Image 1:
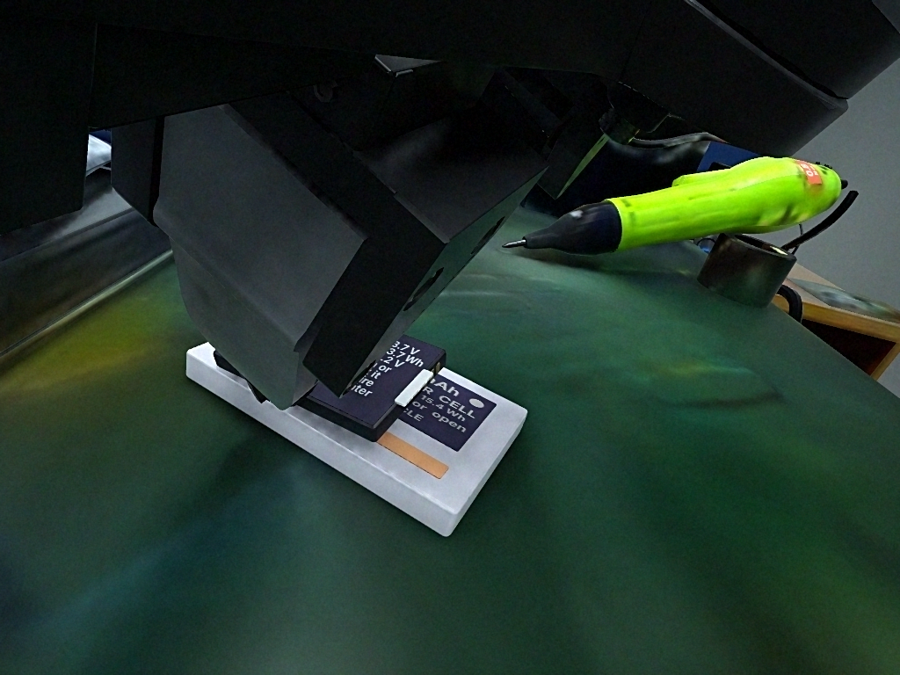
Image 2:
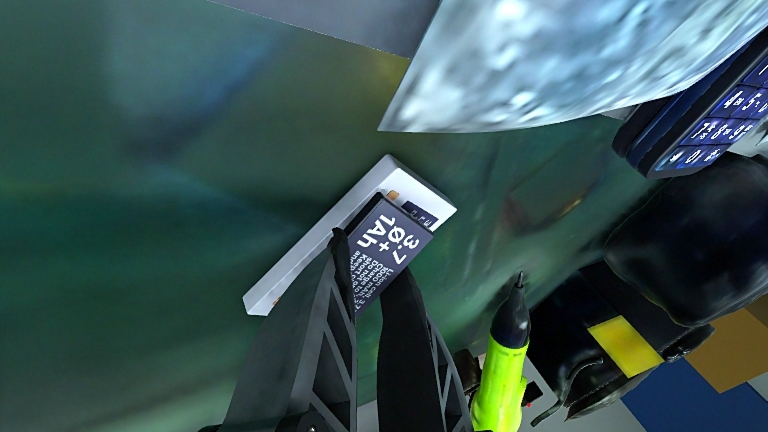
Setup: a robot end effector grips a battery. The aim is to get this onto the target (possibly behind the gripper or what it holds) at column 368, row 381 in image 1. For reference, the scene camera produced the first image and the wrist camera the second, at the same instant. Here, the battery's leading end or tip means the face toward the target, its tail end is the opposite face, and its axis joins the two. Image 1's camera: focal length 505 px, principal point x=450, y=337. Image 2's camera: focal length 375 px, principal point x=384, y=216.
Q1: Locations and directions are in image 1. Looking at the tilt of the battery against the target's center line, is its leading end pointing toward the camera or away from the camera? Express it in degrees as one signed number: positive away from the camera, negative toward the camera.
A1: 8.6

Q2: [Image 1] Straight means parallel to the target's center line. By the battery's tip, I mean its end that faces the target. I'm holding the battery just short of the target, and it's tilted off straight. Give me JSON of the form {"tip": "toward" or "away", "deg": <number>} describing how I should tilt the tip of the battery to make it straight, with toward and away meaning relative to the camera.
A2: {"tip": "toward", "deg": 8.6}

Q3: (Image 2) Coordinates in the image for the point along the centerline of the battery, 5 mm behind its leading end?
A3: x=365, y=268

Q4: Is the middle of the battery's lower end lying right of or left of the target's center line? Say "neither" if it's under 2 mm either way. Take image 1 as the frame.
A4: Left

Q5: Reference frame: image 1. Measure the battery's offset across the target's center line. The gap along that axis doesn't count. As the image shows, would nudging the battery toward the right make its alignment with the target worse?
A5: No

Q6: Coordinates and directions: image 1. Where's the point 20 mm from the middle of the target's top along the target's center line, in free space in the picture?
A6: x=382, y=320

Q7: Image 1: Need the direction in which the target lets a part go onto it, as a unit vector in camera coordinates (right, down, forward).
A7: [-0.26, 0.85, 0.46]

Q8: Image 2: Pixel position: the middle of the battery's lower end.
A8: x=360, y=260

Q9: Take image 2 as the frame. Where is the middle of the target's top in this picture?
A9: x=358, y=259

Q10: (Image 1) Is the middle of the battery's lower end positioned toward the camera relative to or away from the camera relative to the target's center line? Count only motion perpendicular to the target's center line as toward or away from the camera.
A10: Toward

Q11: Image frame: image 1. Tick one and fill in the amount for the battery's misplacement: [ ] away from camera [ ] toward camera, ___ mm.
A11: Toward camera, 6.3 mm

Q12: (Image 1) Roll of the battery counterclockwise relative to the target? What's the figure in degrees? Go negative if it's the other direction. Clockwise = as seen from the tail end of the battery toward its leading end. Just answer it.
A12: -1.4

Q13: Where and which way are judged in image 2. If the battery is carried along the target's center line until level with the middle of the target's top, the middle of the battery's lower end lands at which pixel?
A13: x=352, y=246

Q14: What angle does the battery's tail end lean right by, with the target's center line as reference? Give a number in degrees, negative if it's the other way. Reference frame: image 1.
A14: -14.1

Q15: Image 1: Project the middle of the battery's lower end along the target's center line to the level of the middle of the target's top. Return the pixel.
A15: x=328, y=387

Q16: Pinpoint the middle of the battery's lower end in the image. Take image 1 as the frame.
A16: x=332, y=365

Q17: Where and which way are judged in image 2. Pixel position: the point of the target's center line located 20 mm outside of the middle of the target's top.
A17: x=380, y=299

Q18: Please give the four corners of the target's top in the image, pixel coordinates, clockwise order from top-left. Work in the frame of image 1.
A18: x=182, y=349, x=313, y=298, x=531, y=409, x=457, y=515

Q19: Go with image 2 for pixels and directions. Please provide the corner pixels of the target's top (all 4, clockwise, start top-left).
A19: x=245, y=315, x=399, y=166, x=459, y=210, x=332, y=321

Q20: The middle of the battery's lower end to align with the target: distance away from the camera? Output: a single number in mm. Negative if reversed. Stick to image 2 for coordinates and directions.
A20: 12.1

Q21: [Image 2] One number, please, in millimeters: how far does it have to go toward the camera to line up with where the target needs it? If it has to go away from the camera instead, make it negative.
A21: -12.1 mm
